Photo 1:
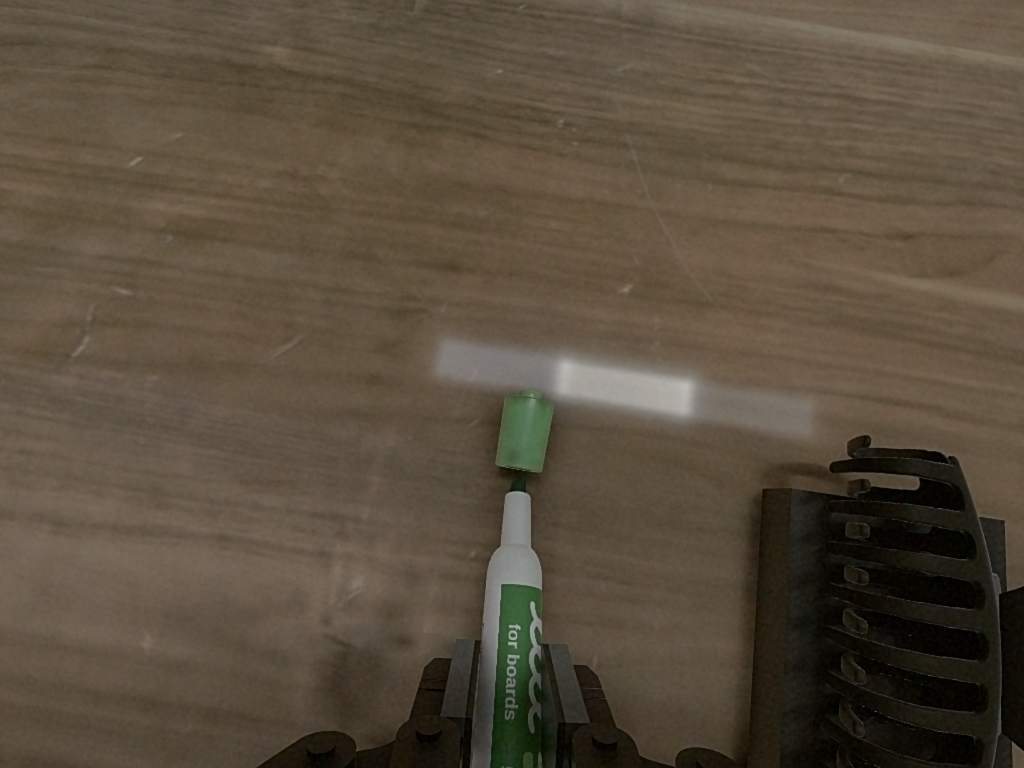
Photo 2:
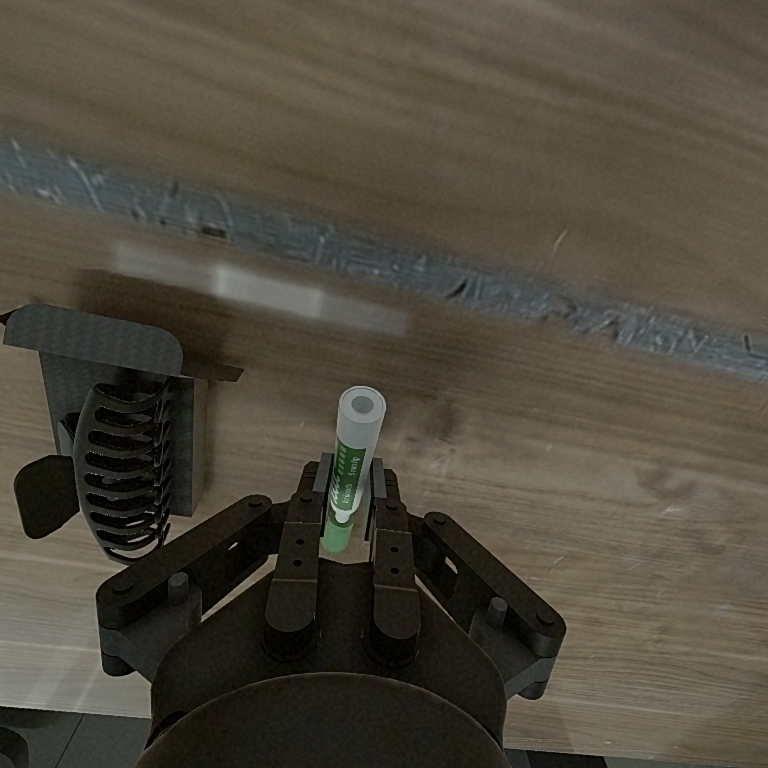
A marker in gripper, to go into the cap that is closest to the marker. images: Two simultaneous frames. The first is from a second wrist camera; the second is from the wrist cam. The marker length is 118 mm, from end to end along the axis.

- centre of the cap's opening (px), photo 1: (518,468)
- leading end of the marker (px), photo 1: (521,475)
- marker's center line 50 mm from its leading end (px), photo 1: (514,647)
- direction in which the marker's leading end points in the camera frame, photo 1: [0.05, -0.85, 0.53]
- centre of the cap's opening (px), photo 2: (341,517)
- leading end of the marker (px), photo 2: (340,521)
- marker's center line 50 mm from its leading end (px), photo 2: (346,484)
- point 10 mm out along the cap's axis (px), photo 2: (345,506)
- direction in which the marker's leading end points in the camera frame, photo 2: [-0.15, 0.64, 0.75]
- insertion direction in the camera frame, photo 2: [-0.26, 0.85, 0.46]
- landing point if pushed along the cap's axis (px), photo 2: (339,524)
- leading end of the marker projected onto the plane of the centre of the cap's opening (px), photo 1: (522,468)
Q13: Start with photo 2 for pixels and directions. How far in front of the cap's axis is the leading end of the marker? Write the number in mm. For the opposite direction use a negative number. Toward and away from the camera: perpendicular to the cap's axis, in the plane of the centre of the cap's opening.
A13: +5.5
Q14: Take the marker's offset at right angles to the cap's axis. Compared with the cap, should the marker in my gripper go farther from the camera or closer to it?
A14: It should go farther from the camera.
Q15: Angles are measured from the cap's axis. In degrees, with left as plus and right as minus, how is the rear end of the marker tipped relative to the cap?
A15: +3°
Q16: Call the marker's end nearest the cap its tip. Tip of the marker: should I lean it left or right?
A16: Left.
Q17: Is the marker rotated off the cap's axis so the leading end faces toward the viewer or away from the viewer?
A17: away
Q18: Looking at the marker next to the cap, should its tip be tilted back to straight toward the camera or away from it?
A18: Its tip should be tilted back toward the camera.
